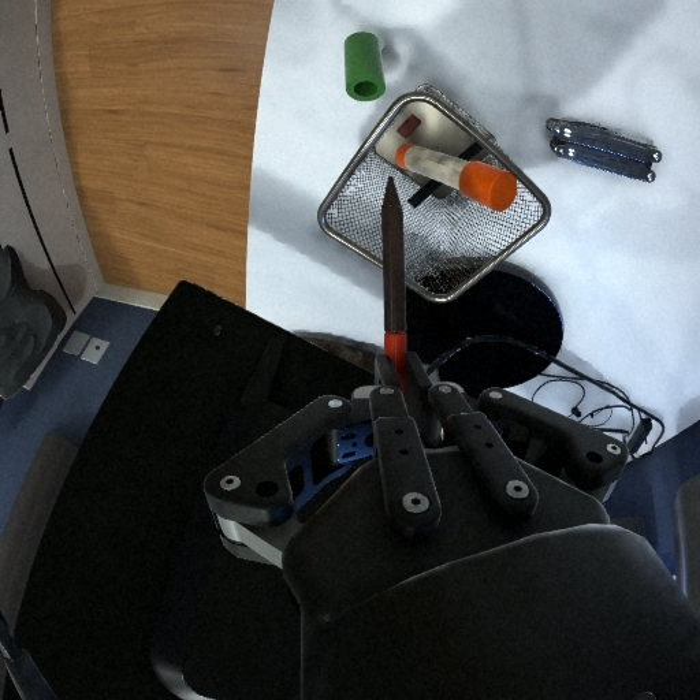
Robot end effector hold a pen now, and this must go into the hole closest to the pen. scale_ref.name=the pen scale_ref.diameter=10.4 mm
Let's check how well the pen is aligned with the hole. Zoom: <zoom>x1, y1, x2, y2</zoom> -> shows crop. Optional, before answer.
<zoom>240, 30, 500, 290</zoom>
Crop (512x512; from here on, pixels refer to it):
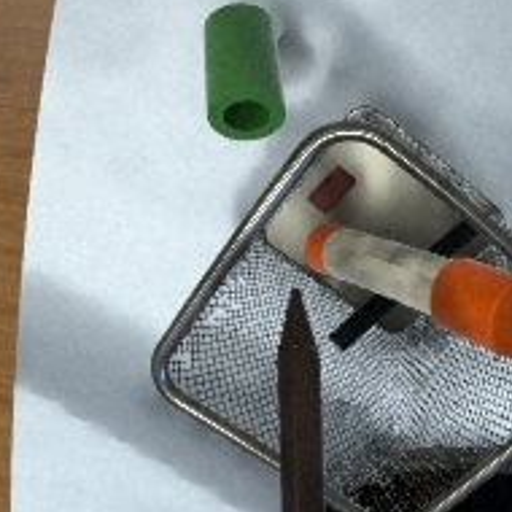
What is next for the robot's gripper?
Swing the pen's back end 12° toward the viewer, pivoting on its leading end. Move the pen 9 mm to the left. Then push it straight in.
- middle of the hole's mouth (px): (246, 116)
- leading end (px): (295, 288)
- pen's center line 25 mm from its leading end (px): (299, 386)
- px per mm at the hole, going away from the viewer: 2.4
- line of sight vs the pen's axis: 71°
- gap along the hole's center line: 62 mm
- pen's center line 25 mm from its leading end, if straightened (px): (302, 380)
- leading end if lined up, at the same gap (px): (258, 289)
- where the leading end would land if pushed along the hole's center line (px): (277, 115)
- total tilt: 12°
